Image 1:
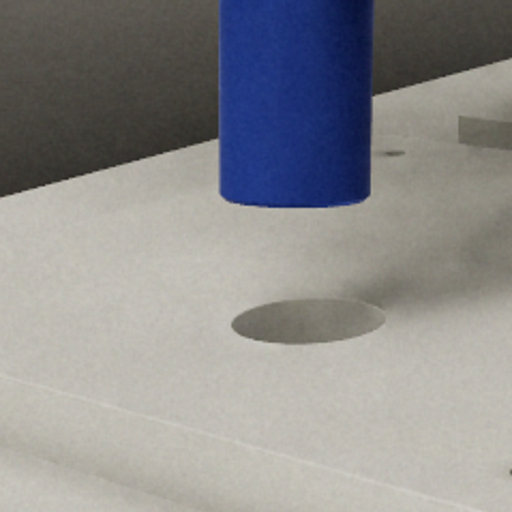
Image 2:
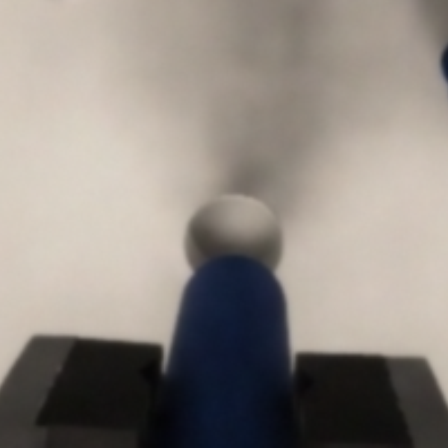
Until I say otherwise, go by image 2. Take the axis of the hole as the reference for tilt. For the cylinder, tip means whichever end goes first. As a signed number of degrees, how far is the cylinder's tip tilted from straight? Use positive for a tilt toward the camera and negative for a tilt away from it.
-7°
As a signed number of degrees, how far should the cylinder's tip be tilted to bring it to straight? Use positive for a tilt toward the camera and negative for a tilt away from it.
+7°
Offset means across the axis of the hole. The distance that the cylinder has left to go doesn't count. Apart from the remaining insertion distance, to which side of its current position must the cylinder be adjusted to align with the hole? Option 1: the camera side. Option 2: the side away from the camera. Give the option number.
1
